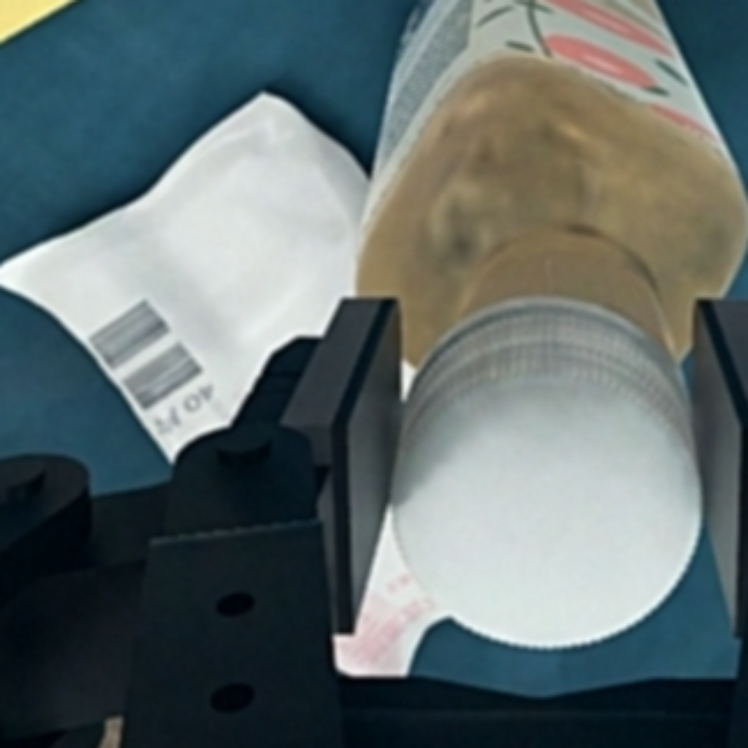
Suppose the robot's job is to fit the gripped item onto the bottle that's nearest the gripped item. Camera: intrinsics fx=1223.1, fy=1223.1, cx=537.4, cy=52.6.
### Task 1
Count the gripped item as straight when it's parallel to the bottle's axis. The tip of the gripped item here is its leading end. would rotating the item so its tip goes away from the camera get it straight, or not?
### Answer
no
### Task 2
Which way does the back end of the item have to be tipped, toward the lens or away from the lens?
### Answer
Away from the lens
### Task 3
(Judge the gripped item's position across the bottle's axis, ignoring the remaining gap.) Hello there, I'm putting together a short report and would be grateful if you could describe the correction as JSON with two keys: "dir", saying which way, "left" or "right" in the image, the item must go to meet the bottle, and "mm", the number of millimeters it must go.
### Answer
{"dir": "right", "mm": 3.4}
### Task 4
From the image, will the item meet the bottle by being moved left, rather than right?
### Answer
No
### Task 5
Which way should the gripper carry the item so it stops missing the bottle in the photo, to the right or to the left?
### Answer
It should carry it to the right.
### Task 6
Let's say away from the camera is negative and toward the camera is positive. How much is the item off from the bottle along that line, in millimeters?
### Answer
+2.7 mm
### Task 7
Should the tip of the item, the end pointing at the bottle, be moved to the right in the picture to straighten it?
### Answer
No
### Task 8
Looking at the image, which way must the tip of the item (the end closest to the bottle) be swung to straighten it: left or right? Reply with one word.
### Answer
left
